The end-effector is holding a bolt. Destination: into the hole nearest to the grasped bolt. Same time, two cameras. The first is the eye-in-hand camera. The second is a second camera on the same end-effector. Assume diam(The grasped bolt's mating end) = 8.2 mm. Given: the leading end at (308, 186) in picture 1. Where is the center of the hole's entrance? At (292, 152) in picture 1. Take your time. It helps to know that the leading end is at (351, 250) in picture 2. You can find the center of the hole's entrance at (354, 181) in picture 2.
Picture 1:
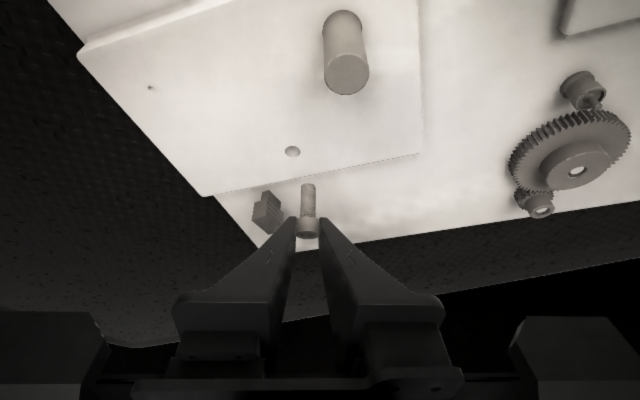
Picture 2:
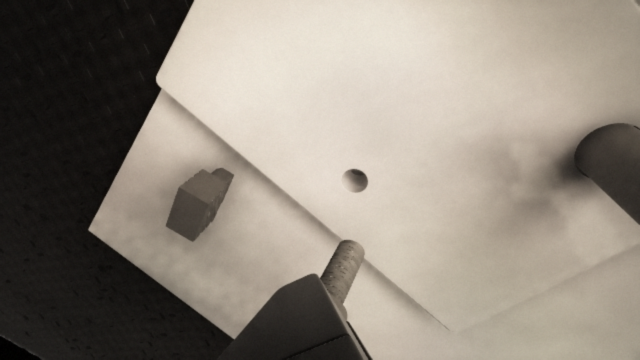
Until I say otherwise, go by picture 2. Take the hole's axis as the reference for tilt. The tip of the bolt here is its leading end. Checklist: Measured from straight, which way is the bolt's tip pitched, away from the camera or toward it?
The tip is pitched 9.2° toward the camera.
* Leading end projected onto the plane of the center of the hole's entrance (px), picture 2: (362, 206)
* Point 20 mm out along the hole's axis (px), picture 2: (344, 211)
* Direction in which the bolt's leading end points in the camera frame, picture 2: [0.41, -0.52, 0.75]
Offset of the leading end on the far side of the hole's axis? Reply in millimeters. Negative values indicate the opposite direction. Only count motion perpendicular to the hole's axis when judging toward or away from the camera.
8.8
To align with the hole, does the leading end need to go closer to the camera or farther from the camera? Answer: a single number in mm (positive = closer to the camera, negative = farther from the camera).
8.8
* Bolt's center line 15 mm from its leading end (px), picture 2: (331, 289)
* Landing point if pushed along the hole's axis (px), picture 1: (309, 155)
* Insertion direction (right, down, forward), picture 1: [0.00, -0.77, 0.63]
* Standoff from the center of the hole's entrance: 25.2 mm
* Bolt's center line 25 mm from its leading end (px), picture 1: (307, 229)
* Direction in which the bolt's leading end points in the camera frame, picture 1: [0.00, -0.90, 0.44]
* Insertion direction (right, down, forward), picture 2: [0.23, -0.44, 0.87]
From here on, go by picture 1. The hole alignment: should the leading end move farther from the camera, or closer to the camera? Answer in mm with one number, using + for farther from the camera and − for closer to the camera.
-1.9
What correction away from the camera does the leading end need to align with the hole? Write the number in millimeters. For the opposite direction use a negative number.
-1.9
